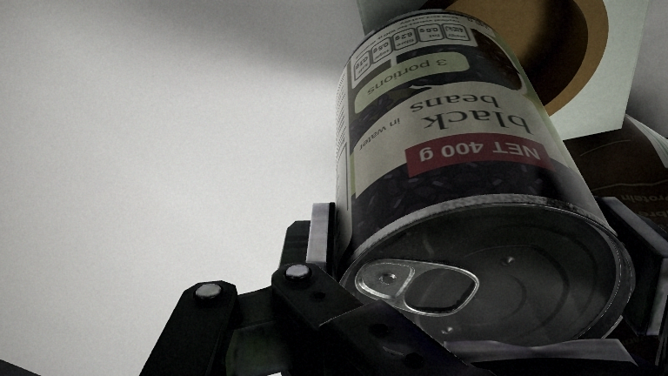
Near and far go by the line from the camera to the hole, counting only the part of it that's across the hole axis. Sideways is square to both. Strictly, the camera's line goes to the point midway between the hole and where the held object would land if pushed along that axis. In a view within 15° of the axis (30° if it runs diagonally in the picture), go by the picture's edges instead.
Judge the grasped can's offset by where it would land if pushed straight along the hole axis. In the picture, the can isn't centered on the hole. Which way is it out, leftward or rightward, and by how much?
Leftward, 30.3 mm

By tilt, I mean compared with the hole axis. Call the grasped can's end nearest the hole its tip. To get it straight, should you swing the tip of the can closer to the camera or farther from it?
closer
